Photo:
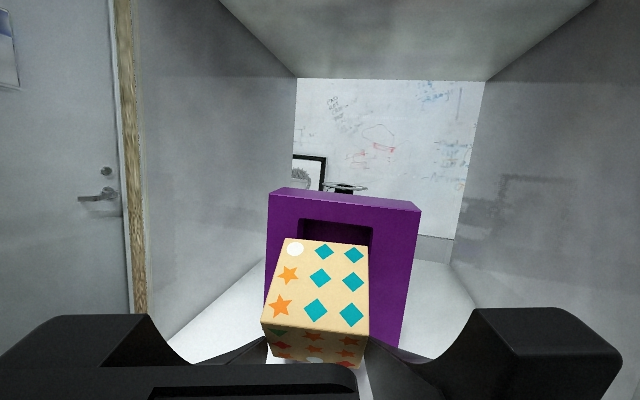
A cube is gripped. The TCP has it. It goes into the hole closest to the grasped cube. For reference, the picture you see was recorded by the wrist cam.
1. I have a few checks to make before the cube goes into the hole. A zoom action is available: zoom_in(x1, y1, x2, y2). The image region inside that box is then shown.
zoom_in(240, 190, 430, 380)
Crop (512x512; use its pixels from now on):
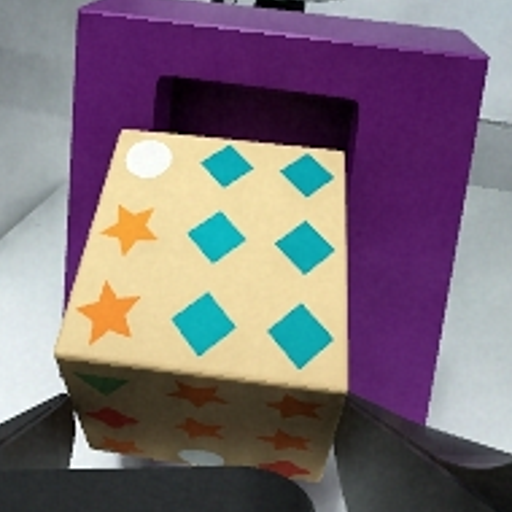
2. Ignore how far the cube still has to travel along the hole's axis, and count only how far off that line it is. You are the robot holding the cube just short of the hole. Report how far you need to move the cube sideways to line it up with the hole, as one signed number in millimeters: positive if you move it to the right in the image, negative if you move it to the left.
+3 mm
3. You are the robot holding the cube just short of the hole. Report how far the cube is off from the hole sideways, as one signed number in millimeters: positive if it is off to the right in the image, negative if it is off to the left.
-3 mm
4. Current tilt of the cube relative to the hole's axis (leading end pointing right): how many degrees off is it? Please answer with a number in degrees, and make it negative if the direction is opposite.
-8
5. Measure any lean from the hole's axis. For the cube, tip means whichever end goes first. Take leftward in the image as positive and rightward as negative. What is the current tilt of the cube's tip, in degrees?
8°
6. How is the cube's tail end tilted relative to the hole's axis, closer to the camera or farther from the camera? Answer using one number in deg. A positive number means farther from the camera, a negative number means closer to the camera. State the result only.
29
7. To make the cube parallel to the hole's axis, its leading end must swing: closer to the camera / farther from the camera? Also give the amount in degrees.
29 degrees farther
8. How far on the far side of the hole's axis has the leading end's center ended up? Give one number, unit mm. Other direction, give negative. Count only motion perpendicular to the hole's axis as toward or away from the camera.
0
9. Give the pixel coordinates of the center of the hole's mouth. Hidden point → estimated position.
(246, 183)
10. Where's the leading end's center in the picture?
(230, 200)
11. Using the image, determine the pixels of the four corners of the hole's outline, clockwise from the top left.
(156, 73), (362, 100), (336, 290), (142, 258)
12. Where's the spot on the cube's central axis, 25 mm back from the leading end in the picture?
(219, 284)
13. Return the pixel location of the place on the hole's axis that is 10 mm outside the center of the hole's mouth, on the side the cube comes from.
(242, 197)
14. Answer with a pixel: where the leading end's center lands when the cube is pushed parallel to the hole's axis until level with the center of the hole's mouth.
(236, 179)
